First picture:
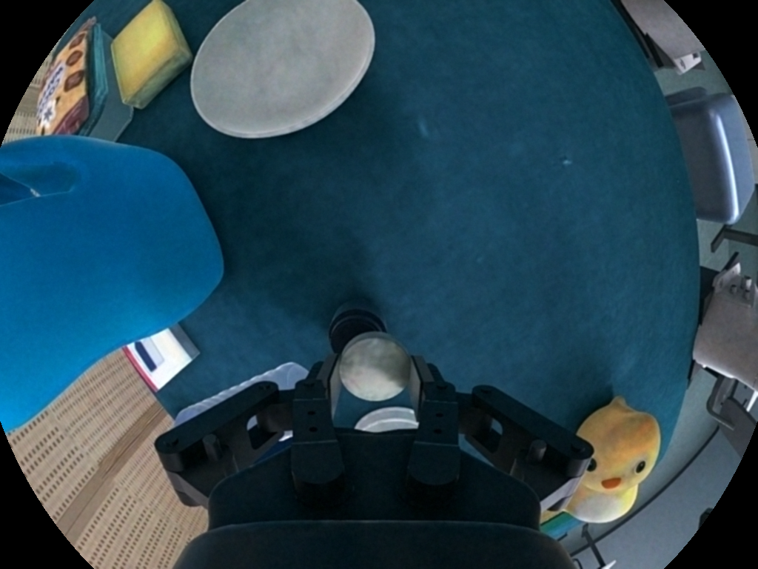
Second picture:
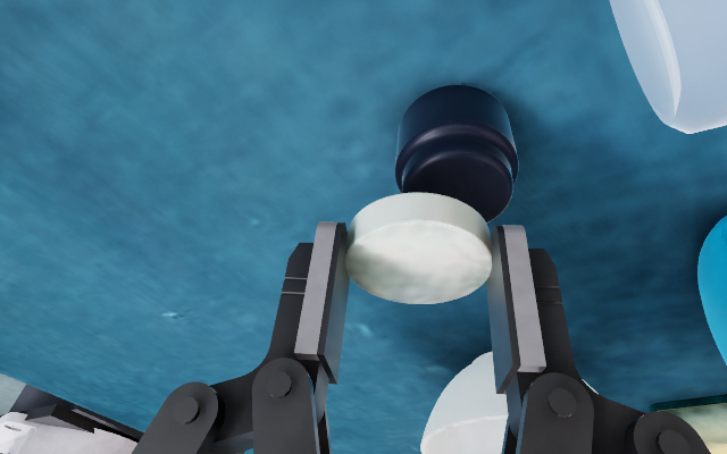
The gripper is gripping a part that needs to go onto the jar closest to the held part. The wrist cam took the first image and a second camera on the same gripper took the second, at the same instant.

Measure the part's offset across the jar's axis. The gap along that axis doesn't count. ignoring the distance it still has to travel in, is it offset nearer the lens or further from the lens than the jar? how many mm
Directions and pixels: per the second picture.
nearer the lens, 3 mm

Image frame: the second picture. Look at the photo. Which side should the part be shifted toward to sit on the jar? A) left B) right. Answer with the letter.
B

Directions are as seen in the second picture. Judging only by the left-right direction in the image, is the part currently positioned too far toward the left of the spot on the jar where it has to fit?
Yes

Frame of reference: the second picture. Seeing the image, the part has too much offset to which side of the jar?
The left

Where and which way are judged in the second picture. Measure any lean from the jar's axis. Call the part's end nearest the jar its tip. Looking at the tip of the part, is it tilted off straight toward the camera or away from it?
Toward

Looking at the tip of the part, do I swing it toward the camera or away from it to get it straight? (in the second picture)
Away

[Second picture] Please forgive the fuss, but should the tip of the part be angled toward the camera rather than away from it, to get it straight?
No
